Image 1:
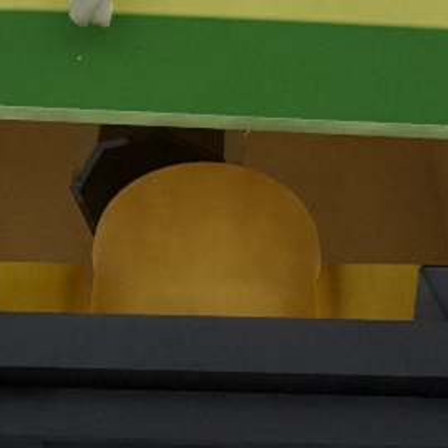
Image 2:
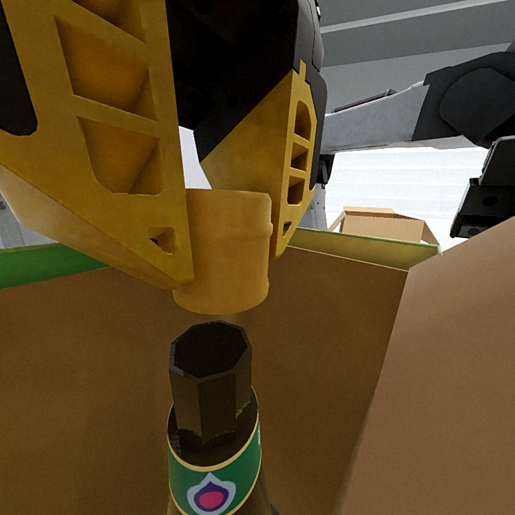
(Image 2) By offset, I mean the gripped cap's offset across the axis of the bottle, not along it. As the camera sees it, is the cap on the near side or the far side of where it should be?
the far side
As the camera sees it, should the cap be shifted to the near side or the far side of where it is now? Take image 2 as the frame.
the near side
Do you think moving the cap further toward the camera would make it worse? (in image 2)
No
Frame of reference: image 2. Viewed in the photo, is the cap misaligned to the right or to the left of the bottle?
Right
